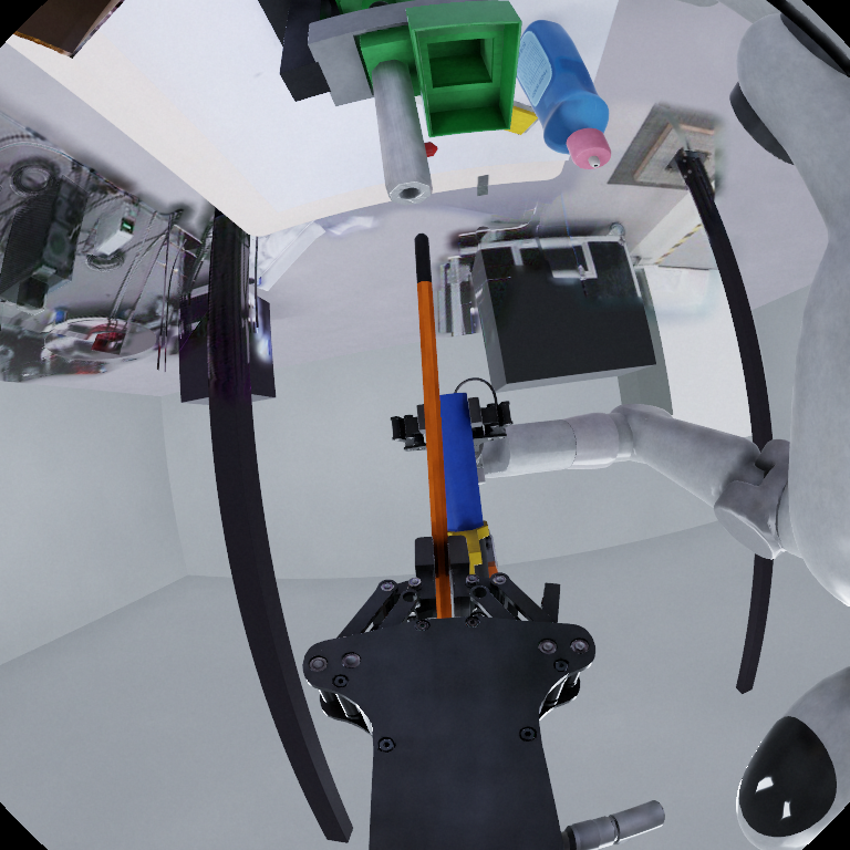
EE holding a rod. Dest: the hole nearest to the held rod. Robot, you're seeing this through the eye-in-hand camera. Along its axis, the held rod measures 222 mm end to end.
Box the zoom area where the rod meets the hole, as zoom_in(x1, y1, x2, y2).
zoom_in(330, 140, 480, 290)
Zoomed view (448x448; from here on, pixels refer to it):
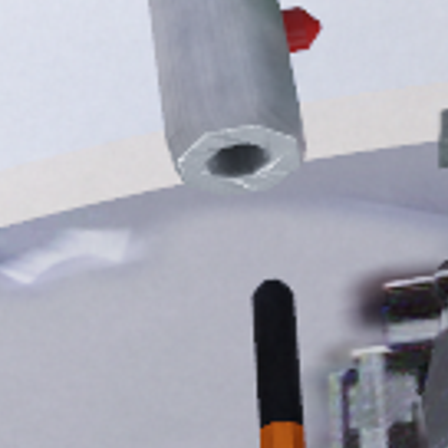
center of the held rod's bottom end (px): (271, 284)
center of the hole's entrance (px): (240, 162)
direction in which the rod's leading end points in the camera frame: [-0.06, -1.00, 0.07]
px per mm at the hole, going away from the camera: 3.1
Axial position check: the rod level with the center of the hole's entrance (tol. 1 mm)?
no
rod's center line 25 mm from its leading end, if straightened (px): (292, 418)
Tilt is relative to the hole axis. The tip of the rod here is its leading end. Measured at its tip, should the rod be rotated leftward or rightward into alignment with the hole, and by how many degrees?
Leftward, 4°
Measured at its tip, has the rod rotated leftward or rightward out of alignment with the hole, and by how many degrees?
Rightward, 4°
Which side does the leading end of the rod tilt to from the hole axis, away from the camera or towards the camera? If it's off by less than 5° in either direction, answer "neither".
neither
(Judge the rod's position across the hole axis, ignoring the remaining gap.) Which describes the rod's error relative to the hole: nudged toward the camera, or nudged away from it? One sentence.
It's nudged toward the camera.
